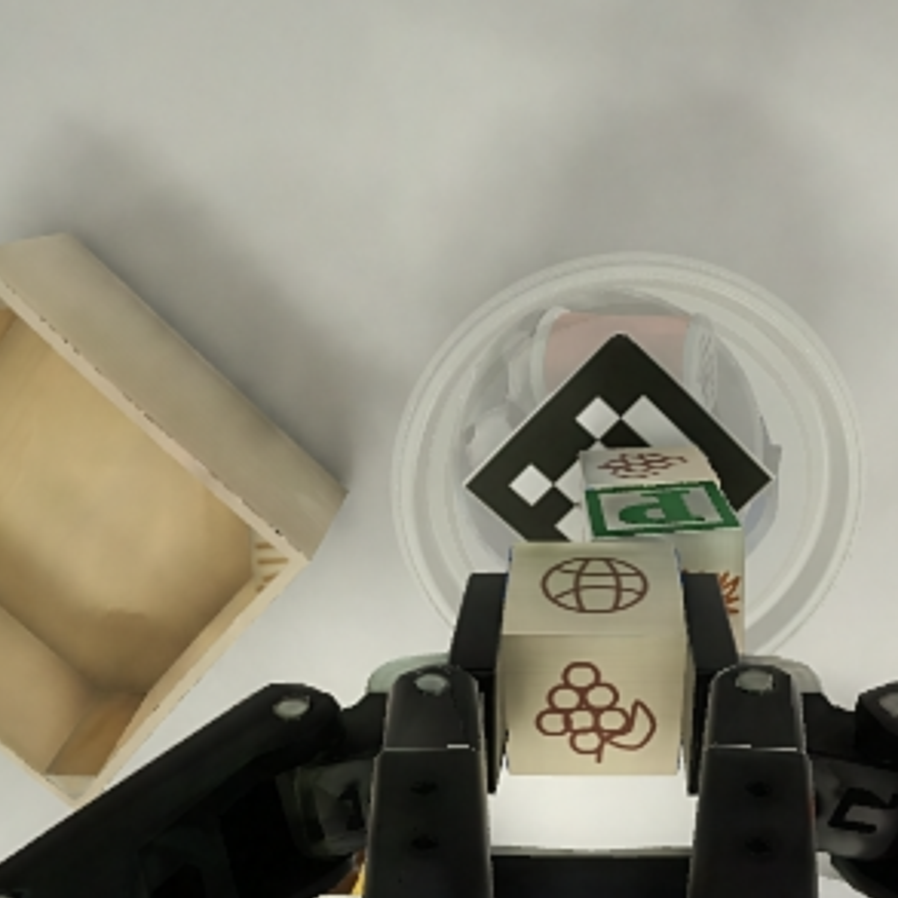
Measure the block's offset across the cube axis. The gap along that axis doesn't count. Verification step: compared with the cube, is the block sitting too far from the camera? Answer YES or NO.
NO
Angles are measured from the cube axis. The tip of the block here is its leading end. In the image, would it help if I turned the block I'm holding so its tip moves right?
No
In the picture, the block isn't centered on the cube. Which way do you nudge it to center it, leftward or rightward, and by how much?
Rightward, 15 mm
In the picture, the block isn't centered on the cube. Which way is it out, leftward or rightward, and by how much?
Leftward, 15 mm
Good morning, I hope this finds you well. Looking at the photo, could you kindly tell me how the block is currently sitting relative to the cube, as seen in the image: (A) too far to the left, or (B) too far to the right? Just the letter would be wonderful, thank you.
A
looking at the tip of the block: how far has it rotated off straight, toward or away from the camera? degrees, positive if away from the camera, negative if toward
-7°
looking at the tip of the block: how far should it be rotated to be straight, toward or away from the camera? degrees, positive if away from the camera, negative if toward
+7°
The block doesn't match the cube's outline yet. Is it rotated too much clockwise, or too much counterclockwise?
It's rotated too much clockwise.
